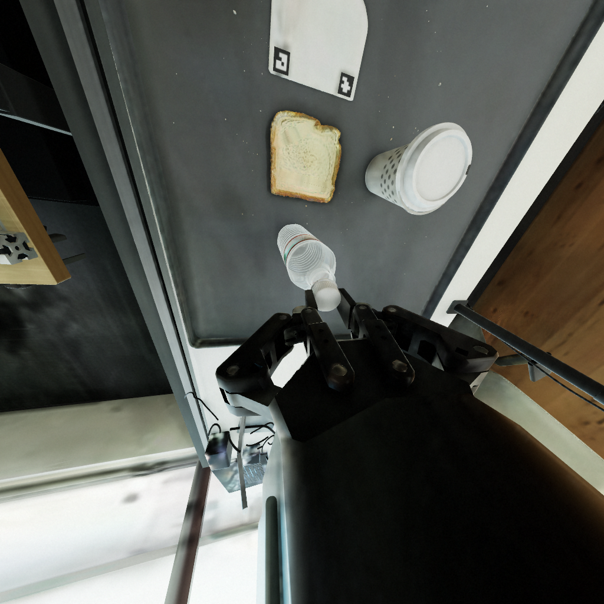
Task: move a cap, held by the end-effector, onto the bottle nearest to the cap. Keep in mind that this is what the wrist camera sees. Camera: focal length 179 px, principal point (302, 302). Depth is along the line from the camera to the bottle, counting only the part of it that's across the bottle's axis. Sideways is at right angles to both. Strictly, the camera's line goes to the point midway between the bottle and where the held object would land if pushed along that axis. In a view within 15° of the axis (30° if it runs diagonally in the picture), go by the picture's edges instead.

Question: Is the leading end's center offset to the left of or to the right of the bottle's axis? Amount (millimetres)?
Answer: 3.7 mm left

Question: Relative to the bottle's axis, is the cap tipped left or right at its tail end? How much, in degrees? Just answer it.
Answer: 6° left

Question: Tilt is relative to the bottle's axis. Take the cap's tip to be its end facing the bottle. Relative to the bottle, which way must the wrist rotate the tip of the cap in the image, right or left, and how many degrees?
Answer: Left, 6 degrees

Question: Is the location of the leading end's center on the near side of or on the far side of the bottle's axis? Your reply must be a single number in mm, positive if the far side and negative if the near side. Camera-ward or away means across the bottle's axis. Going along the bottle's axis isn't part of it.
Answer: 0.9

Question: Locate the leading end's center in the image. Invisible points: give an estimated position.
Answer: (323, 291)

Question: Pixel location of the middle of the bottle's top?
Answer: (323, 283)

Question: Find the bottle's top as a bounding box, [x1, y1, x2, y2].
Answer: [312, 272, 333, 292]

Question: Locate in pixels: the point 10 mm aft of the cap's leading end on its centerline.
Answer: (325, 296)

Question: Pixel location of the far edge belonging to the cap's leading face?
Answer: (330, 300)

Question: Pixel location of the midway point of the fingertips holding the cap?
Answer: (324, 297)

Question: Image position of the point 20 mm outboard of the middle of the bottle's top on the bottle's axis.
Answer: (329, 292)

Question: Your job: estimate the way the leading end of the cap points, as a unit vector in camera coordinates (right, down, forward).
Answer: [-0.09, -0.56, 0.83]

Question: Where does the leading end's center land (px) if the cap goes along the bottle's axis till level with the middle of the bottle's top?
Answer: (320, 285)

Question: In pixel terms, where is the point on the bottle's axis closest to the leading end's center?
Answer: (326, 288)
